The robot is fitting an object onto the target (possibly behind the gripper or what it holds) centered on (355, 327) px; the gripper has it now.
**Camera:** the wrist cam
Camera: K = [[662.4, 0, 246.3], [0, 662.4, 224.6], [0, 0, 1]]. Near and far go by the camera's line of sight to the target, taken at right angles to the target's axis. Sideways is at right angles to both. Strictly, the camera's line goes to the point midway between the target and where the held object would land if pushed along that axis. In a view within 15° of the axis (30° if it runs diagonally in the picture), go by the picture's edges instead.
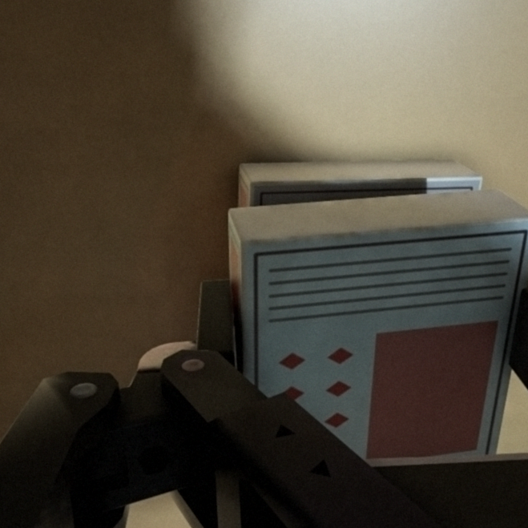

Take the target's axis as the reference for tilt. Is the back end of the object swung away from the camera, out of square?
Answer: Yes
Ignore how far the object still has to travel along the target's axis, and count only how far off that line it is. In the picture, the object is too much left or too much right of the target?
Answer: Too much left
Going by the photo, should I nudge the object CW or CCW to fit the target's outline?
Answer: Nudge it 3° CW.
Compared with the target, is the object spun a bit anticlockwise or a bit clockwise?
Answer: anticlockwise
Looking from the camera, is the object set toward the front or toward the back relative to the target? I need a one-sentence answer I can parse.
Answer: It is set toward the front.
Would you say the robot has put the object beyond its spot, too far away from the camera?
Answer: No
